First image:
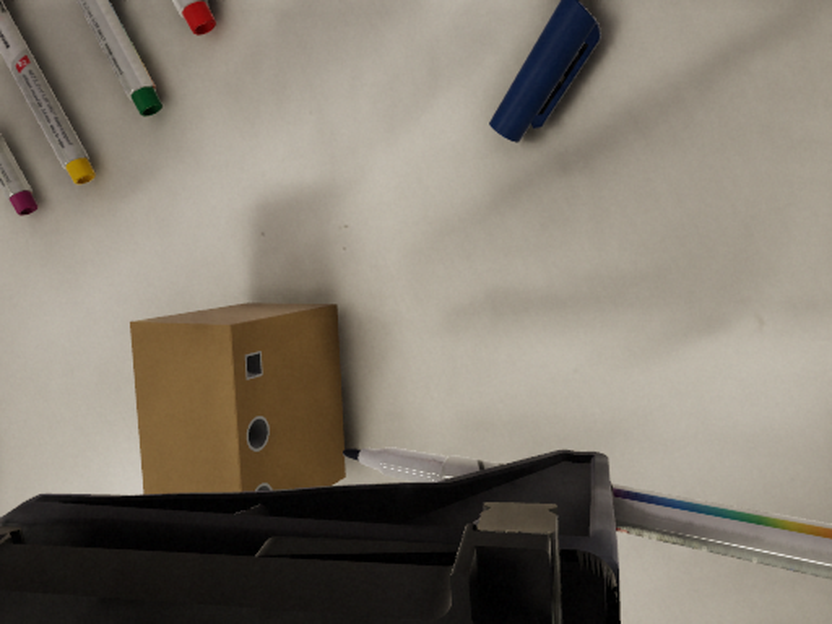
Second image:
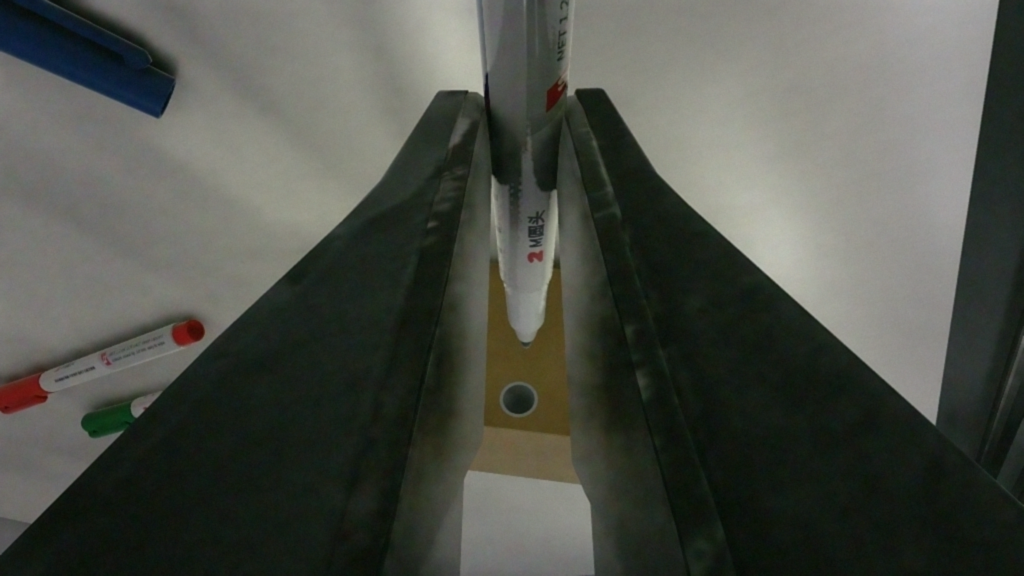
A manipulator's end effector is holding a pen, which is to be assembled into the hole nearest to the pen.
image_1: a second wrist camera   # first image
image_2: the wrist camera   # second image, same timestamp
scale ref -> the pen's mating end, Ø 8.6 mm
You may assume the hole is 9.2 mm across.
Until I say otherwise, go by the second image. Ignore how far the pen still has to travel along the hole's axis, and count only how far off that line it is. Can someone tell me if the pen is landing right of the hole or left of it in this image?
It's landing right of it.
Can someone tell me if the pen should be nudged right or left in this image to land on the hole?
It should be nudged left.
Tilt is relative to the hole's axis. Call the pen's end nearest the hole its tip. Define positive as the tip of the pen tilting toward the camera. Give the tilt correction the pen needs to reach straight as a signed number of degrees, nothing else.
6.3
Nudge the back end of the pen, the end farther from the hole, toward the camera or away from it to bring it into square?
Away from it
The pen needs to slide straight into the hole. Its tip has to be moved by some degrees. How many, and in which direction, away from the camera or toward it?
6.3 degrees, toward the camera.
